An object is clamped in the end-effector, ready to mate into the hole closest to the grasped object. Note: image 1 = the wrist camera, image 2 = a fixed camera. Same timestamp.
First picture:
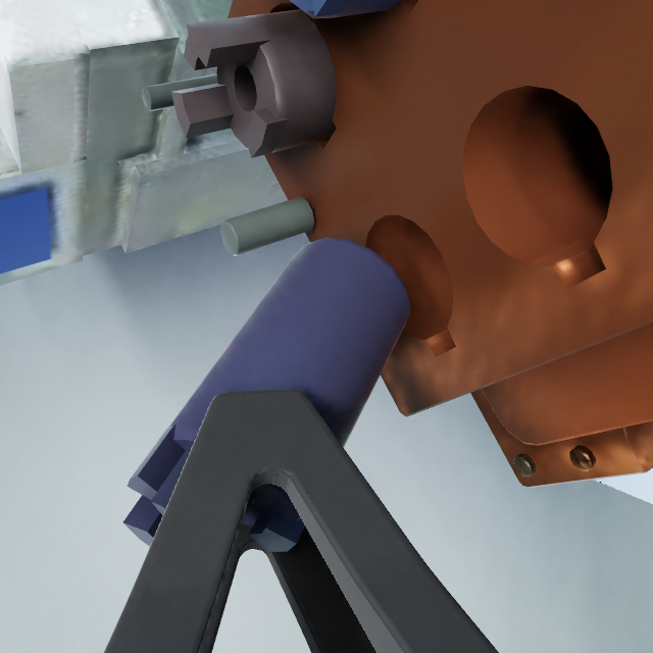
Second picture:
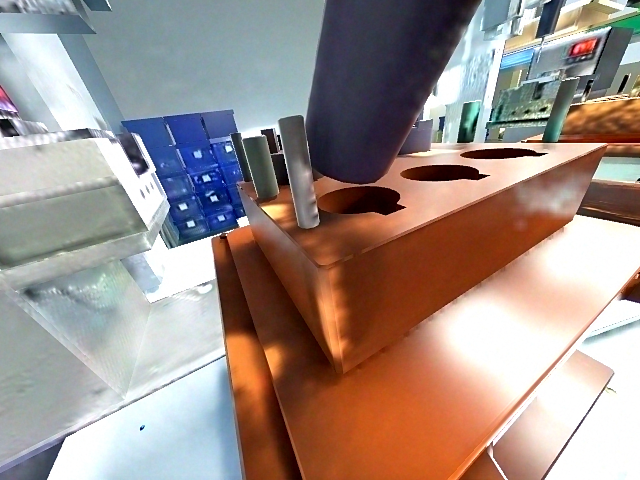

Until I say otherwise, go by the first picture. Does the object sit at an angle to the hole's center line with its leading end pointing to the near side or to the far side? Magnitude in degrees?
Far side, 14°

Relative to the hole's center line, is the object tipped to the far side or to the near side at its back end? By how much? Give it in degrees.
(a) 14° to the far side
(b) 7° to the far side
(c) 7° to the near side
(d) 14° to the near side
d

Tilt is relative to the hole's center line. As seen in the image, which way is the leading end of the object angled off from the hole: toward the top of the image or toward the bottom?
top

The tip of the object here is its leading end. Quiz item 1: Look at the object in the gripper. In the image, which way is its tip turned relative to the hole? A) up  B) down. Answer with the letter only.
A

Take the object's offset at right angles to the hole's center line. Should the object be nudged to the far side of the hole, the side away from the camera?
No

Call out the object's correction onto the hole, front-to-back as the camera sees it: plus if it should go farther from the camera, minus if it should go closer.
-3.0 mm
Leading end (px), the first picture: (348, 289)
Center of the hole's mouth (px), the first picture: (410, 286)
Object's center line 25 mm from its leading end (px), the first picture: (296, 373)
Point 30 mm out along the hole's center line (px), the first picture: (298, 334)
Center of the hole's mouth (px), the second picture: (360, 199)
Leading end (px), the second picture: (343, 159)
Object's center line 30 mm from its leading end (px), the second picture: (385, 38)
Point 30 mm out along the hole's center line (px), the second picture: (355, 95)
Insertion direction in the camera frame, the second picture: [0.14, 0.87, 0.48]
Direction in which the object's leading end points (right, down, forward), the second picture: [-0.23, 0.62, 0.75]
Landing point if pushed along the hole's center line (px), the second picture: (346, 197)
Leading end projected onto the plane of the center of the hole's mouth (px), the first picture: (394, 270)
